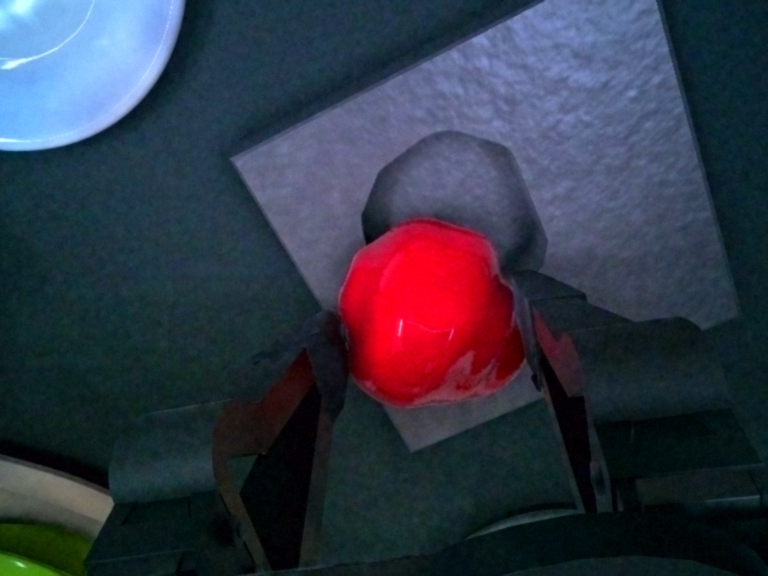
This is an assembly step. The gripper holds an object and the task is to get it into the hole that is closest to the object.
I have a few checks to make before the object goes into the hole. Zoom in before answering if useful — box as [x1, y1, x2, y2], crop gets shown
[180, 30, 650, 500]
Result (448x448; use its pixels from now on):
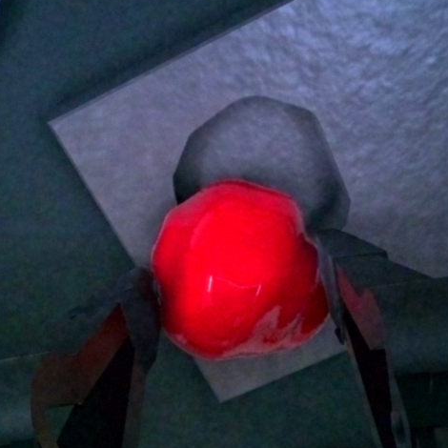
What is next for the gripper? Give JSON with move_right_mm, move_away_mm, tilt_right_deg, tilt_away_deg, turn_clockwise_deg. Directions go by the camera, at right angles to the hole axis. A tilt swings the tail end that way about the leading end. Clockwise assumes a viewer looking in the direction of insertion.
{"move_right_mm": 12.6, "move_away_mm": -14.6, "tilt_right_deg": 7, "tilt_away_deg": 3, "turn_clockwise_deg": 0}
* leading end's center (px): (242, 269)
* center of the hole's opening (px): (262, 192)
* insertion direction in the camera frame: [-0.07, -0.46, 0.89]
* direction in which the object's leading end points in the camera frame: [0.07, -0.46, 0.89]
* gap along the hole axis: 14.0 mm
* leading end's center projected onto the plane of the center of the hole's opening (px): (236, 246)
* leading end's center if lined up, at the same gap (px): (270, 211)
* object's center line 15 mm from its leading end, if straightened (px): (249, 297)
